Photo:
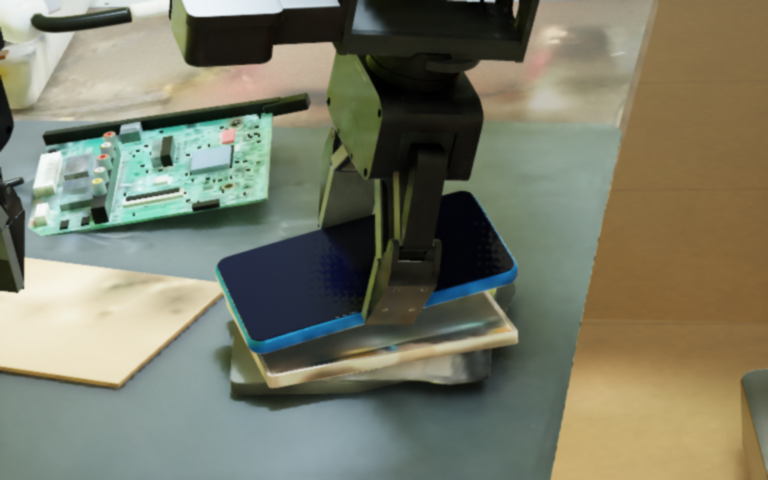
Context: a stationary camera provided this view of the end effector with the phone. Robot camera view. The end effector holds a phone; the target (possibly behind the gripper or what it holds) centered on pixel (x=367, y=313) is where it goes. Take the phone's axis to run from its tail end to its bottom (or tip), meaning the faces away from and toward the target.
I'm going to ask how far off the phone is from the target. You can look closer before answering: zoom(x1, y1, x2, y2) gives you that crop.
zoom(90, 10, 560, 480)
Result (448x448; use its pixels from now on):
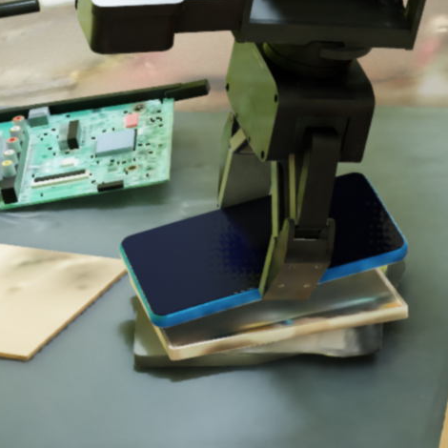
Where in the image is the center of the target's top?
[264, 289]
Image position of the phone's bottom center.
[262, 254]
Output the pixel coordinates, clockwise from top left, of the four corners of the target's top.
[132, 272], [348, 233], [404, 307], [173, 351]
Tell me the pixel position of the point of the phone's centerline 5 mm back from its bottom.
[261, 246]
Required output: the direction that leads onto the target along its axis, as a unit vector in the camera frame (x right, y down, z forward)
[0.07, 0.91, 0.40]
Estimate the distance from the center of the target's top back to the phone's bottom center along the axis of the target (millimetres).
22.4 mm
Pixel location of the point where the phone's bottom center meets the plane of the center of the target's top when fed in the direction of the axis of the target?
[265, 290]
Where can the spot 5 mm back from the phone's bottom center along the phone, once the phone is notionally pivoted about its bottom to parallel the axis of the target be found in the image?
[262, 245]
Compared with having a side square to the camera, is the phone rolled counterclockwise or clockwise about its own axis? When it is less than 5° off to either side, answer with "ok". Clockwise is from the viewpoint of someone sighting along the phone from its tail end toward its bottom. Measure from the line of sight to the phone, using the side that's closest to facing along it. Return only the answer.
Counterclockwise
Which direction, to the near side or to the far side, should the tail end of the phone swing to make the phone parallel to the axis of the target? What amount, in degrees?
Far side, 13.4°
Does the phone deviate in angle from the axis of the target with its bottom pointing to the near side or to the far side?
Far side
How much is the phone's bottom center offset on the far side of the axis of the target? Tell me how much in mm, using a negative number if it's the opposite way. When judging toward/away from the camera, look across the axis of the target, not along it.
-1.4
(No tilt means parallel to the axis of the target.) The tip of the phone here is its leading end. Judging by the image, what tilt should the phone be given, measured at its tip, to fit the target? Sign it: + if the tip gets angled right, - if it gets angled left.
-3.3°
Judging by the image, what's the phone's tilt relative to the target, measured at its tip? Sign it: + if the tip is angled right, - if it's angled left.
3.3°
